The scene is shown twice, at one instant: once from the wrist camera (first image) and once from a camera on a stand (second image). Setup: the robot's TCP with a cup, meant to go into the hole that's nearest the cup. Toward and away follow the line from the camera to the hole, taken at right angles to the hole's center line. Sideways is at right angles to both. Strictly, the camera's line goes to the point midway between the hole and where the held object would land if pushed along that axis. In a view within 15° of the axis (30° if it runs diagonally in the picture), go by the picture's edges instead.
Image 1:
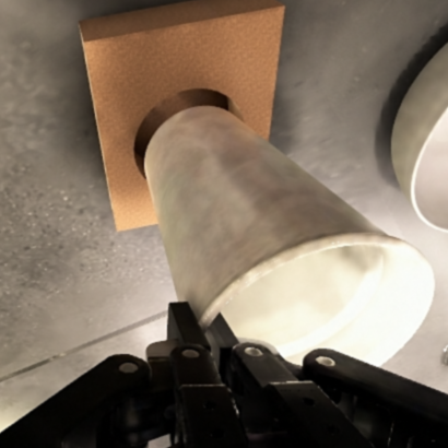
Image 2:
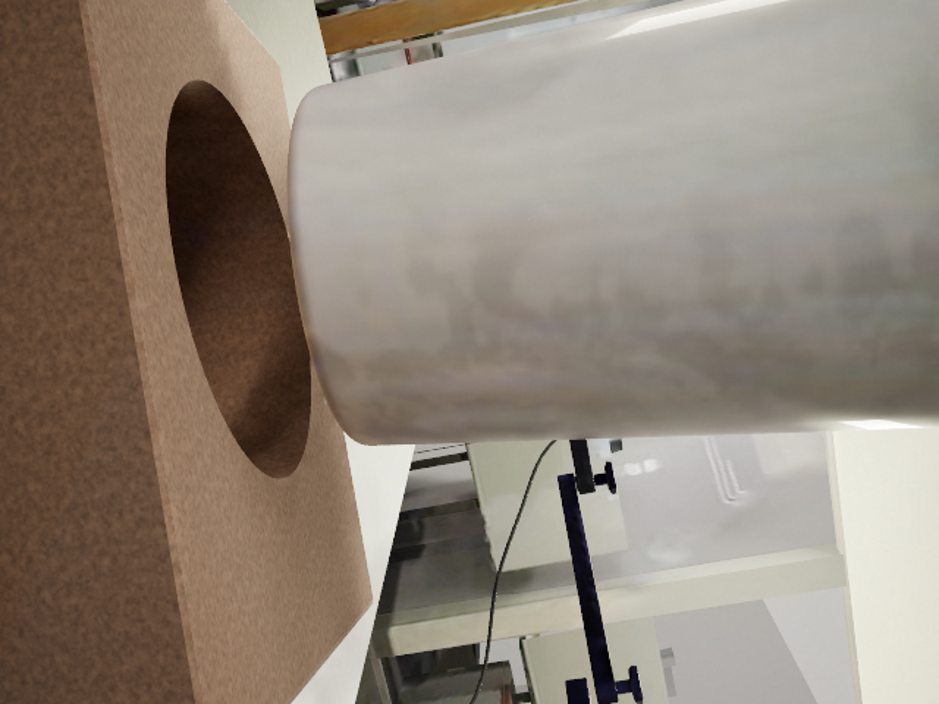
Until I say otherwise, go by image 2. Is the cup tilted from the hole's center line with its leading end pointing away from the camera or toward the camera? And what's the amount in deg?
away, 2°

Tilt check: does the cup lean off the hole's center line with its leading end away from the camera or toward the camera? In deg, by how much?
away, 2°

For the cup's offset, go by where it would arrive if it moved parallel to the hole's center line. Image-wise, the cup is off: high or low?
Low

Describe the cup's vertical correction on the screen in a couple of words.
Move it up

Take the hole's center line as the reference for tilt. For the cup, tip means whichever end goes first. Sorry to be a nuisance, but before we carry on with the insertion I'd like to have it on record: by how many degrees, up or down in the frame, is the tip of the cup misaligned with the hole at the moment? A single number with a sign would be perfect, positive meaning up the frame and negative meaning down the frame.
+4°
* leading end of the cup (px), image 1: [195, 156]
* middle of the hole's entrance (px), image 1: [189, 144]
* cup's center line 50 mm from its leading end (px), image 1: [222, 198]
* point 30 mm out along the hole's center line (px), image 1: [202, 169]
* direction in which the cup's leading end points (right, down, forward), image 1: [-0.17, -0.63, 0.76]
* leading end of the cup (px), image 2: [338, 270]
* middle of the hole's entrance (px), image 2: [251, 281]
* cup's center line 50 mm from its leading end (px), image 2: [610, 235]
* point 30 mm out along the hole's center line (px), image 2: [409, 250]
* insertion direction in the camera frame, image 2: [-0.98, 0.18, 0.08]
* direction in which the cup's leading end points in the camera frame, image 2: [-0.99, 0.12, 0.11]
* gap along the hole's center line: 16.3 mm
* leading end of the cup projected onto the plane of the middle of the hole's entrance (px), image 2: [253, 286]
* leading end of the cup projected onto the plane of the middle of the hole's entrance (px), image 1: [188, 143]
